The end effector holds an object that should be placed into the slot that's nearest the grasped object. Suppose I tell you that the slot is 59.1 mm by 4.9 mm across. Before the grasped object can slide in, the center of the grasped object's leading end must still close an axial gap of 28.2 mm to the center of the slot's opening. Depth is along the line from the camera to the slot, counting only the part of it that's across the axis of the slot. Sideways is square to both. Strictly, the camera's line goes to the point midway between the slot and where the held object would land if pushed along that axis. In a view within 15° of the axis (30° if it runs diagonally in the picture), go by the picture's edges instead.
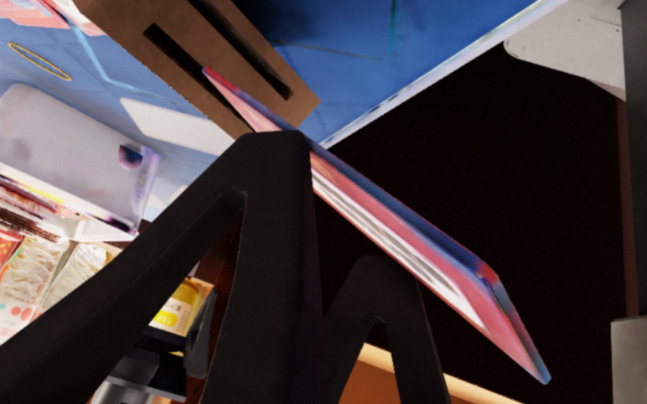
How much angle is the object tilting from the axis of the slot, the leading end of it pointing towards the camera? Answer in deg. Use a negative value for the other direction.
0.3
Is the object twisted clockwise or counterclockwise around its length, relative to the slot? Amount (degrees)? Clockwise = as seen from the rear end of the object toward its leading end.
5.0 degrees clockwise
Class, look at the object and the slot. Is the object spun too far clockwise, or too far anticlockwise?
clockwise
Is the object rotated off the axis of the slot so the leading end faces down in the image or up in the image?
Down
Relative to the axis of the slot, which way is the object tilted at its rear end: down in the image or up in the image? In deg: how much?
3.4 degrees up
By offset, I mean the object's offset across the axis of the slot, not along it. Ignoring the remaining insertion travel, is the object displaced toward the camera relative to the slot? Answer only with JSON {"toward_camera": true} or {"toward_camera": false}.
{"toward_camera": false}
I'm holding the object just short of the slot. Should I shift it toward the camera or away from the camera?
I should shift it toward the camera.
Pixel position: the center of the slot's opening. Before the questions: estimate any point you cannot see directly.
x=210, y=84
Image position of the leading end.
x=256, y=127
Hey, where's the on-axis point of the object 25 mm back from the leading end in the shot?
x=303, y=164
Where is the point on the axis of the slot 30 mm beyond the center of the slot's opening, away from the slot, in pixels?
x=249, y=122
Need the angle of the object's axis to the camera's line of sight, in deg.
39.2
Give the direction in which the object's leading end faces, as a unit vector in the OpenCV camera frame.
[-0.58, -0.32, 0.75]
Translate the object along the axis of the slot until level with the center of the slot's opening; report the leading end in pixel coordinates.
x=219, y=91
